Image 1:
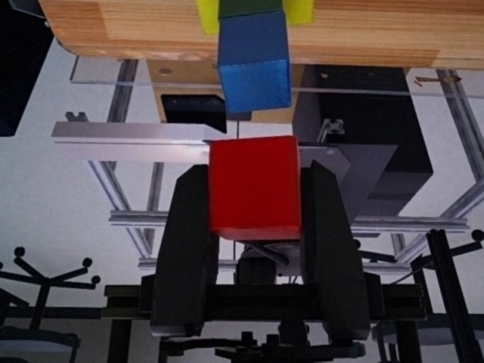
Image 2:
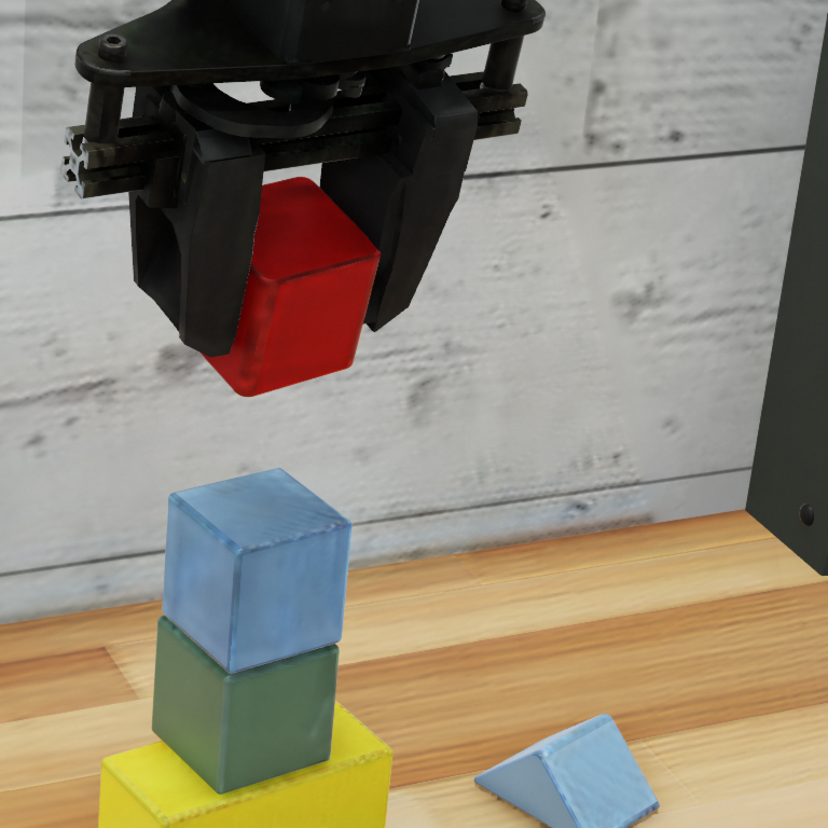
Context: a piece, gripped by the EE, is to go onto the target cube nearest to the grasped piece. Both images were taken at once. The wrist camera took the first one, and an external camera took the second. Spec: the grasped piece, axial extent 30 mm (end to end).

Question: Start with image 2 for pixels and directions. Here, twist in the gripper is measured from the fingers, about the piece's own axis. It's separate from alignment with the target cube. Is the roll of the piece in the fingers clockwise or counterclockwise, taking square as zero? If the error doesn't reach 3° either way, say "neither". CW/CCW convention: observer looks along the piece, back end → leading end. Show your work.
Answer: Across its leading end, its midline runs from (202, 359) to (319, 326)
Square in the fingers, that would run from (198, 354) to (323, 330)
So it's rolled about 6° counterclockwise
Answer: counterclockwise

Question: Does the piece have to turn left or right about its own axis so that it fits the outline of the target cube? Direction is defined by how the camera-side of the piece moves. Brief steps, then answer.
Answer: Across its leading end, its midline runs from (202, 359) to (319, 326)
Matched to the target cube, that would run from (200, 357) to (321, 328)
So it's rolled about 3° right
Answer: left

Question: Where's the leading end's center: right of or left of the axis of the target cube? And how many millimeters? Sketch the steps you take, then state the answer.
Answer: Leading end at (261, 342), target cube at (260, 506)
Gap along the axis ≈ 36.1 mm
Pushed straight on, it lands at (250, 496)
Its miss has a component of 10.3 px left
Scale that way ≈ 4.72 px/mm
Offset = 10.3 / 4.72 = 2.2 mm
Answer: 2.2 mm left

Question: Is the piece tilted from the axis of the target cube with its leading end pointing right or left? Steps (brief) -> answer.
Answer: Leading end at (261, 342)
20 mm back along its center line: (279, 266)
If it were straight, that would be at (268, 253)
The difference has a component of 11.9 px right
At about 4.94 px/mm, that's 11.9 / 4.94 = 2.4 mm
Its back end leans asin(2.4 / 20) = 7° that way, so its leading end points left
Answer: left

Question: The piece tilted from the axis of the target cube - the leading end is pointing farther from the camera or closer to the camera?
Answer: farther

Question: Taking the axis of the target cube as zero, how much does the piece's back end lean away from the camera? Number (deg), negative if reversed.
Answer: -14

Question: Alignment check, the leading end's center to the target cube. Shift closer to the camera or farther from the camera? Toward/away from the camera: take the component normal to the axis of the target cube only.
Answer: closer
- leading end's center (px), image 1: (257, 152)
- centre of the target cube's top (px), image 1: (256, 88)
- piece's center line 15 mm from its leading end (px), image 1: (257, 192)
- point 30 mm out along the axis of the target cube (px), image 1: (257, 146)
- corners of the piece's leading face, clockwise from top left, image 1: (207, 139), (296, 133), (300, 162), (226, 166)
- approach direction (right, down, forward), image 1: [0.01, -0.86, 0.51]
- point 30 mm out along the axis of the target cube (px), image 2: (269, 378)
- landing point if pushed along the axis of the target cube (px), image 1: (256, 80)
